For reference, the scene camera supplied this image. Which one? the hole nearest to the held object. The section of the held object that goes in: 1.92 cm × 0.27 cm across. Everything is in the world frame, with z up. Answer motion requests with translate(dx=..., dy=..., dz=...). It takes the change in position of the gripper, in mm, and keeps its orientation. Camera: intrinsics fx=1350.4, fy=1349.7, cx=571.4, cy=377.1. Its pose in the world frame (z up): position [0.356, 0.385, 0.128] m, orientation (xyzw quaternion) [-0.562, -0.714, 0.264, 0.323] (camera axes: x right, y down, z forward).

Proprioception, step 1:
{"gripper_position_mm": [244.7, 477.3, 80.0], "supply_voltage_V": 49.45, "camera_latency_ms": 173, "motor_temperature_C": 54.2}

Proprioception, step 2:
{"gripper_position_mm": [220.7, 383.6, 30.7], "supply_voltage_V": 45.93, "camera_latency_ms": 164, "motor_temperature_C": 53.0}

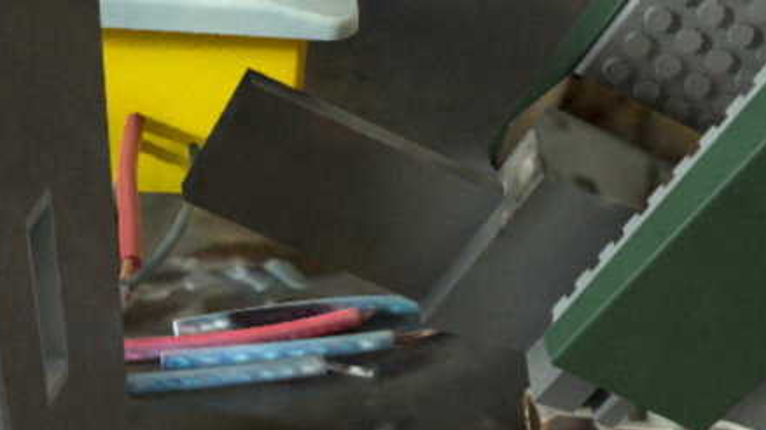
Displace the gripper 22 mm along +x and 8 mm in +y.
translate(dx=22.0, dy=8.0, dz=0.0)

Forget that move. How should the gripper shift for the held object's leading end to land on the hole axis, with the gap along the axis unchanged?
translate(dx=15.9, dy=1.2, dz=-13.4)

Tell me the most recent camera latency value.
164 ms

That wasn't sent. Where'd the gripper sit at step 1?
[244.7, 477.3, 80.0]
